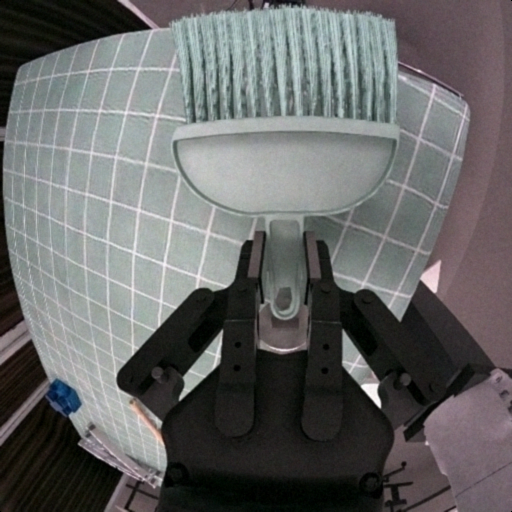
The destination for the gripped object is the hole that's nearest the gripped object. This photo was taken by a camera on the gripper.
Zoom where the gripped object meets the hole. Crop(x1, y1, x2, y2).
crop(210, 200, 350, 340)
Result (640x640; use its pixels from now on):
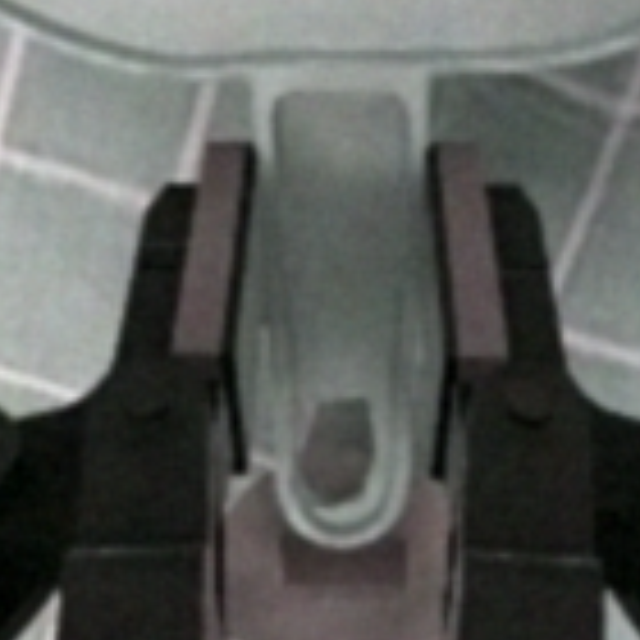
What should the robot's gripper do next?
Swing the gripped object's back end 14° towards the camera, pivoting on its leading end. Shift the gripped object 3.5 mm towards the camera. Then guide it straight in.
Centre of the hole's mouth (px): [343, 561]
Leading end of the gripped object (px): [341, 533]
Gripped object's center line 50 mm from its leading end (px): [340, 270]
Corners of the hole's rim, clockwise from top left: [278, 532], [411, 536], [410, 591], [273, 586]
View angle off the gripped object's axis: 44°
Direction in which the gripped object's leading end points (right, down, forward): [0.07, 0.85, 0.52]
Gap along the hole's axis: 3.3 mm
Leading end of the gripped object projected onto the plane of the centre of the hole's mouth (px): [341, 543]
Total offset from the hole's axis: 3.5 mm
